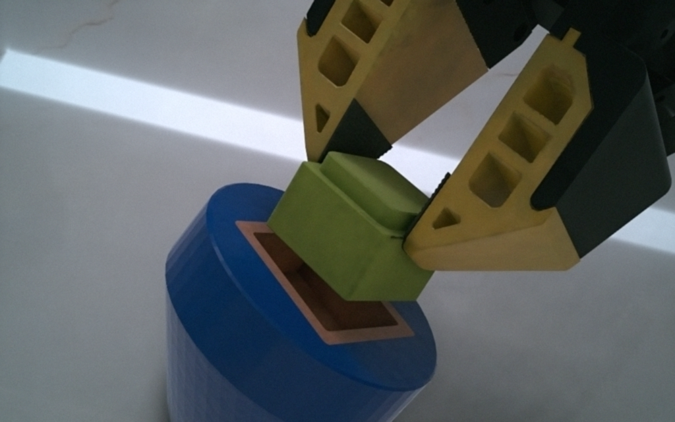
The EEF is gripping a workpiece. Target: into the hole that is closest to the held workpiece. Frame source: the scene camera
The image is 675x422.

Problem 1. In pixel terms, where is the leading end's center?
(341, 263)

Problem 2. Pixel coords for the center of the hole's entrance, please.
(327, 279)

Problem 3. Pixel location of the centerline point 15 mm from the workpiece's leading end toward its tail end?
(371, 214)

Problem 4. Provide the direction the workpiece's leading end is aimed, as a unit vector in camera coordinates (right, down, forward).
[-0.49, 0.82, 0.30]

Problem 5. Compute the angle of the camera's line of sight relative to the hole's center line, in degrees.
65

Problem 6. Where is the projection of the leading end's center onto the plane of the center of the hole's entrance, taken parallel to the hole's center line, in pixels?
(327, 279)

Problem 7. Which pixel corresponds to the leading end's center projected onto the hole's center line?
(341, 263)

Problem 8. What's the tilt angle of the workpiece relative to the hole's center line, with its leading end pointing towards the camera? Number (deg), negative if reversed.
+4

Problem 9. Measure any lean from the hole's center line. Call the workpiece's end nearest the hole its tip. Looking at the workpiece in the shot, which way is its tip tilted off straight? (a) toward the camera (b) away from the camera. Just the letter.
a

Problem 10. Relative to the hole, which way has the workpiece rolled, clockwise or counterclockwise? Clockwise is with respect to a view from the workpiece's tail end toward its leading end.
Clockwise

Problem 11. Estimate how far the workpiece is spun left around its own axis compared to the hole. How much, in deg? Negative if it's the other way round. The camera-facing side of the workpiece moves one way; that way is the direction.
+3

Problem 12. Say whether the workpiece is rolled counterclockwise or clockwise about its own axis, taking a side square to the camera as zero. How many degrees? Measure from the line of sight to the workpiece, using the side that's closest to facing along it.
31° clockwise
